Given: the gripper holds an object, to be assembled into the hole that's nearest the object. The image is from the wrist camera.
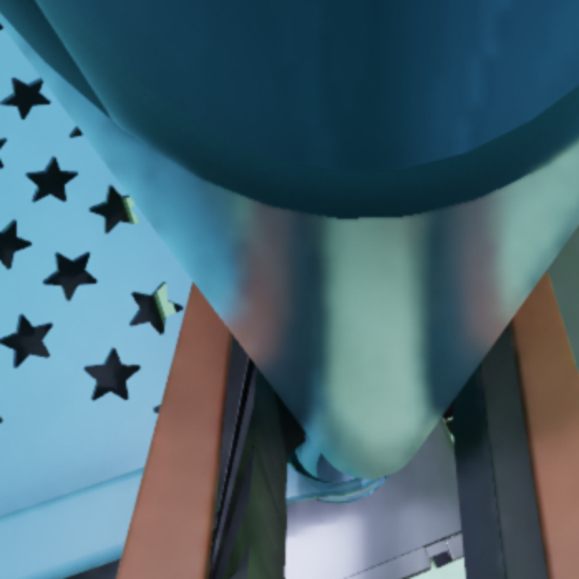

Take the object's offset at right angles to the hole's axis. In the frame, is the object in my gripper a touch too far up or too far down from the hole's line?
down
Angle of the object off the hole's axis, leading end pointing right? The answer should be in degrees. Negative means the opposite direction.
0.3
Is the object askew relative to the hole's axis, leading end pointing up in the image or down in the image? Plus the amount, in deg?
up, 1.1°
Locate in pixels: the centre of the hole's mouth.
(333,422)
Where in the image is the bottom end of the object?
(368,424)
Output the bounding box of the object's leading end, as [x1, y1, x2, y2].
[313, 370, 423, 479]
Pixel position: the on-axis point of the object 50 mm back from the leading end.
(367,346)
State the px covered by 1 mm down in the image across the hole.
6.1
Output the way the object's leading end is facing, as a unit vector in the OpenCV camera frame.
[0.00, 0.25, 0.97]
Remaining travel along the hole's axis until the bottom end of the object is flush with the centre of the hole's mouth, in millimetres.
Can't tell exactly from nearly end-on: roughly 0 to 5 mm. A side view would help.
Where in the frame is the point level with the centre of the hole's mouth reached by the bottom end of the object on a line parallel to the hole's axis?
(368,426)
